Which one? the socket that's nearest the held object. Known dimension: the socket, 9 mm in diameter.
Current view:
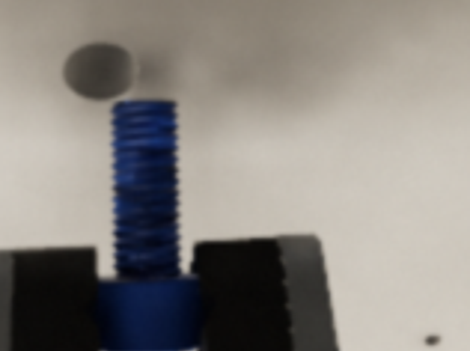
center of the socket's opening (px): (100, 72)
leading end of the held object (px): (144, 102)
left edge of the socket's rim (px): (63, 73)
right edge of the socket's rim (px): (137, 71)
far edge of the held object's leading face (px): (143, 106)
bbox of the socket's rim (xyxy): [64, 44, 136, 100]
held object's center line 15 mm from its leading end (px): (146, 230)
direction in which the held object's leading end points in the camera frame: [-0.03, -0.99, 0.14]
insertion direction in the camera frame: [-0.06, -0.64, 0.77]
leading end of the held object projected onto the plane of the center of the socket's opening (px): (142, 72)

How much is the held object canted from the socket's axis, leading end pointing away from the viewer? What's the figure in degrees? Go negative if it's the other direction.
-42

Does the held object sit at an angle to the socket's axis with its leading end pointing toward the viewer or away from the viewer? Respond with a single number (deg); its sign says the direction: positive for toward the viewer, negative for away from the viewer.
42

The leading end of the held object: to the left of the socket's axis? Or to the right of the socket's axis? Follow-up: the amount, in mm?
5.2 mm right

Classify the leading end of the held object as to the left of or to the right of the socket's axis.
right

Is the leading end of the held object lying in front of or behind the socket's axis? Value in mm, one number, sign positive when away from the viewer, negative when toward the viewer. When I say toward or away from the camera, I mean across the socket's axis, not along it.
0.2
